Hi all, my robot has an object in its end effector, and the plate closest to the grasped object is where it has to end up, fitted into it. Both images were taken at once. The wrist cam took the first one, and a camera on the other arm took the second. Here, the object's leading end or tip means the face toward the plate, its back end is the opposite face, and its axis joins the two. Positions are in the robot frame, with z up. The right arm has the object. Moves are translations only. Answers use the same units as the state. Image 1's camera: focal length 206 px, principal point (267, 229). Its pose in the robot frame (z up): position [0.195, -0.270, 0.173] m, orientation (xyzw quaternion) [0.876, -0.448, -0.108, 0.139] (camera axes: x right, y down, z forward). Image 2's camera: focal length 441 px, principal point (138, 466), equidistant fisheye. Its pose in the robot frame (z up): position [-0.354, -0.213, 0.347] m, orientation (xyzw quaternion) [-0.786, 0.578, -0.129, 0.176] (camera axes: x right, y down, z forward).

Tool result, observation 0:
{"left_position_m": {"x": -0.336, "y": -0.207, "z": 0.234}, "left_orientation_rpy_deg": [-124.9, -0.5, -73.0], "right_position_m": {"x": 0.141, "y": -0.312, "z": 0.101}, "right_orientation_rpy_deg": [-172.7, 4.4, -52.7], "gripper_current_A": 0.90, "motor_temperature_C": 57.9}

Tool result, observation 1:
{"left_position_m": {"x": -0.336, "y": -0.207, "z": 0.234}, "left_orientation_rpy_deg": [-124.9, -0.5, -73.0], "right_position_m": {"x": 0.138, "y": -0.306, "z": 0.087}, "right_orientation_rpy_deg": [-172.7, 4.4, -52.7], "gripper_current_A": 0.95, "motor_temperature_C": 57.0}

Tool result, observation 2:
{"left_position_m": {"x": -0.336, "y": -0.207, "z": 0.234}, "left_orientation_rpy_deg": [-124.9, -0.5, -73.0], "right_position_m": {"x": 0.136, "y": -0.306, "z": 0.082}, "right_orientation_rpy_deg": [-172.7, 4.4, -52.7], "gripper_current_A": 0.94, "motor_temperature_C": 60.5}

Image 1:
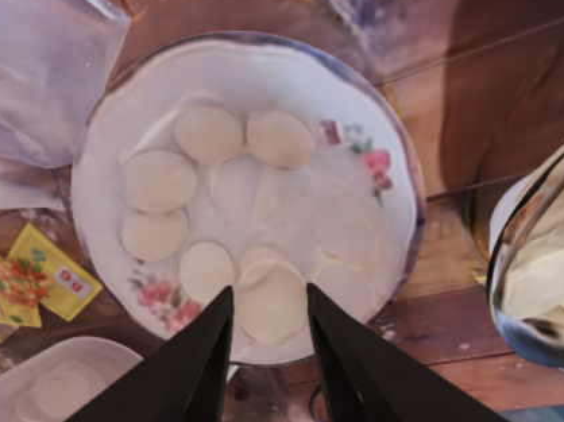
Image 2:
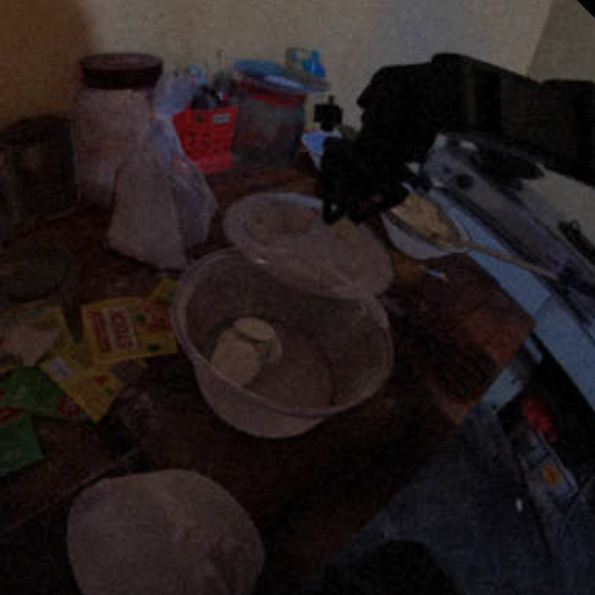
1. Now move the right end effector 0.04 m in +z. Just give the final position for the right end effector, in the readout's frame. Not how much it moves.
{"x": 0.136, "y": -0.306, "z": 0.122}
